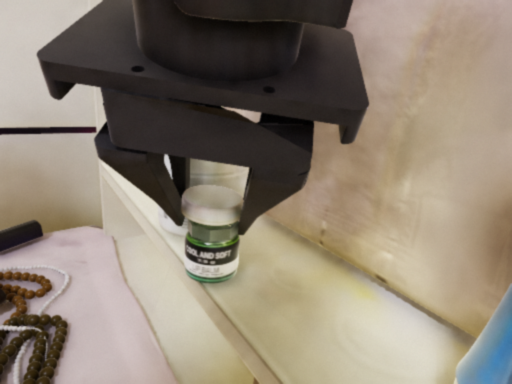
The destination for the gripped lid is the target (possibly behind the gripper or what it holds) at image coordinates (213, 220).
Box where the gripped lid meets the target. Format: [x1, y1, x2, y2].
[150, 160, 260, 270]
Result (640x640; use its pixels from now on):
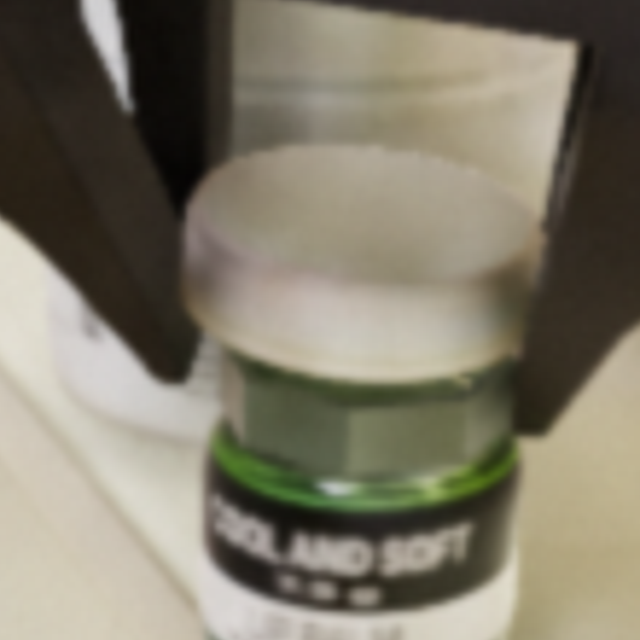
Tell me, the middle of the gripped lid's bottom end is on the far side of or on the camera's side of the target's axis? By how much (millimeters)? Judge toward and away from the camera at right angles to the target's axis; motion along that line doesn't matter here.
1.4 mm to the far side
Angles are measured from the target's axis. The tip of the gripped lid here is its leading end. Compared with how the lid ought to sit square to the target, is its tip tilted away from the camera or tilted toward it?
Away from the camera
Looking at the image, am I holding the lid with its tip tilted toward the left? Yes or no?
Yes
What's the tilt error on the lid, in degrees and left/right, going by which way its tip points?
3° left
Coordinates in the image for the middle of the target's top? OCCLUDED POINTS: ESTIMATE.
(370, 349)
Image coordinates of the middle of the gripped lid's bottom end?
(360, 299)
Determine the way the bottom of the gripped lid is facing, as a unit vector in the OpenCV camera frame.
[-0.14, 0.92, 0.37]
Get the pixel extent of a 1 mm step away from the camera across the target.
4.2
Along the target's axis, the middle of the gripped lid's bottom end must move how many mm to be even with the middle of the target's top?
4.3 mm
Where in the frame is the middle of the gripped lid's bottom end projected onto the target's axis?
(372, 305)
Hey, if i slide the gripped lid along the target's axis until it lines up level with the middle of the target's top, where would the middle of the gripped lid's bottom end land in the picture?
(358, 342)
